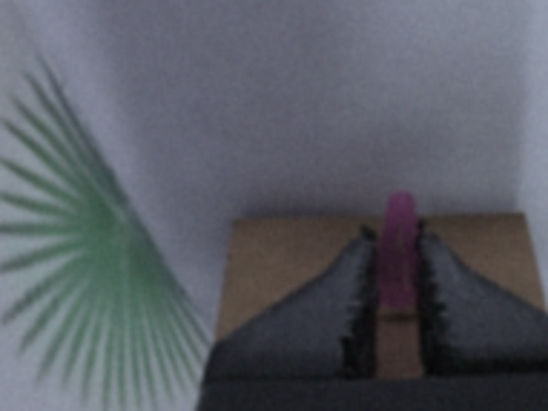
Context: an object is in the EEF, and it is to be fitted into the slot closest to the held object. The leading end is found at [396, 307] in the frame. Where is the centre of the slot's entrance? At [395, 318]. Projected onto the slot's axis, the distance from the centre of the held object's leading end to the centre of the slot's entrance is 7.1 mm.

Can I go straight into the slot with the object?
No. Tilt the object's tail end 10 degrees further from the camera, pivoting on its leading end. Shift the object 2.2 mm further from the camera. Then slide it straight in.
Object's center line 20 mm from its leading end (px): [398, 263]
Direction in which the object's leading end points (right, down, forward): [-0.01, 0.64, 0.77]
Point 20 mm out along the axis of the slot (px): [396, 266]
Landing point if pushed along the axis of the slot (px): [396, 324]
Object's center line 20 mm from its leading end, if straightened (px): [396, 252]
